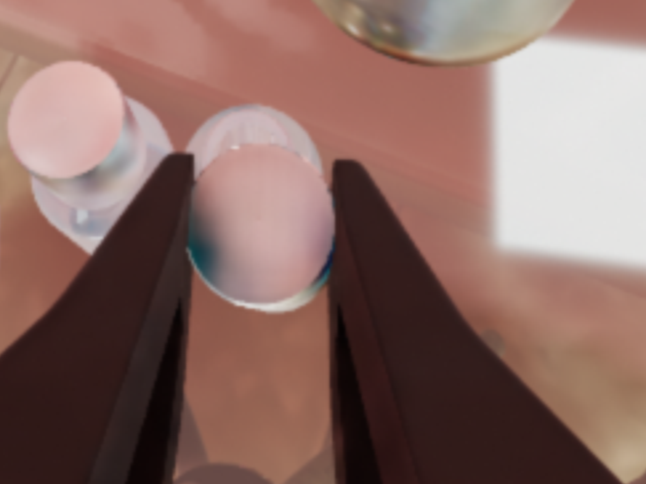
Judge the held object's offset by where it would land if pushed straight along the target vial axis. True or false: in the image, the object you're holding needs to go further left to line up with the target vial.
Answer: True
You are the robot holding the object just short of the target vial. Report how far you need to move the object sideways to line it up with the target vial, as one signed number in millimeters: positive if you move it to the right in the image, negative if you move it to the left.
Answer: -3.6 mm
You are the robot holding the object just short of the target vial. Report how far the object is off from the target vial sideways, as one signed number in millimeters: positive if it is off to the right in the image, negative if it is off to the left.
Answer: +3.6 mm
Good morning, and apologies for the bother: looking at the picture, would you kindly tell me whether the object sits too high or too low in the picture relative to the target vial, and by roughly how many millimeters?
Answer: Too low, by 13.5 mm
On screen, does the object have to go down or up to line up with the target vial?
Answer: Up
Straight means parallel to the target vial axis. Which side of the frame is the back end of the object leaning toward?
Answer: Left
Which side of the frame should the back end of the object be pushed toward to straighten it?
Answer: Right
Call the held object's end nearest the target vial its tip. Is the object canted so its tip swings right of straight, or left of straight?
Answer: Right
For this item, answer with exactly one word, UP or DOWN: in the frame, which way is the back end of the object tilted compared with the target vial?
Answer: DOWN
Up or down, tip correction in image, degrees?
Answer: Down 3°
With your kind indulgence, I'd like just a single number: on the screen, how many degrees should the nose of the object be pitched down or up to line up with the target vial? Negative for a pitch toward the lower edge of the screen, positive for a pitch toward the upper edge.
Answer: -3°
